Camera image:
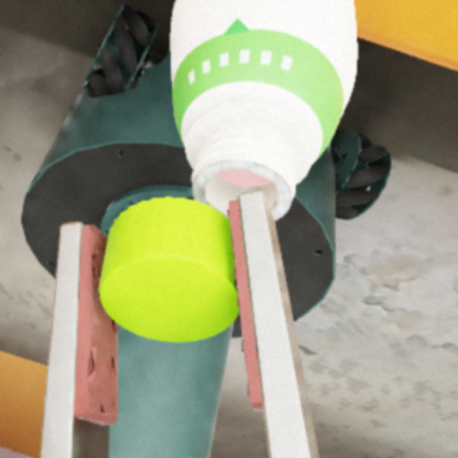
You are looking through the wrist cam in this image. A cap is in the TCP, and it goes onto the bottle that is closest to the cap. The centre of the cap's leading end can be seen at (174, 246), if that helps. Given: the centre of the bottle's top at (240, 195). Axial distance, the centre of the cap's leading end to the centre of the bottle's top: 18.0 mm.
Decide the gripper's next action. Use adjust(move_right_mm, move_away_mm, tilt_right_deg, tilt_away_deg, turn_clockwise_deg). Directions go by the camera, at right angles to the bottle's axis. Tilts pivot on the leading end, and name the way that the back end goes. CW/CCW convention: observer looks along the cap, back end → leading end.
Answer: adjust(13.3, -1.9, -7, 7, 0)
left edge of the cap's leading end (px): (108, 237)
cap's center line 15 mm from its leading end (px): (169, 298)
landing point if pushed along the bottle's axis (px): (188, 189)
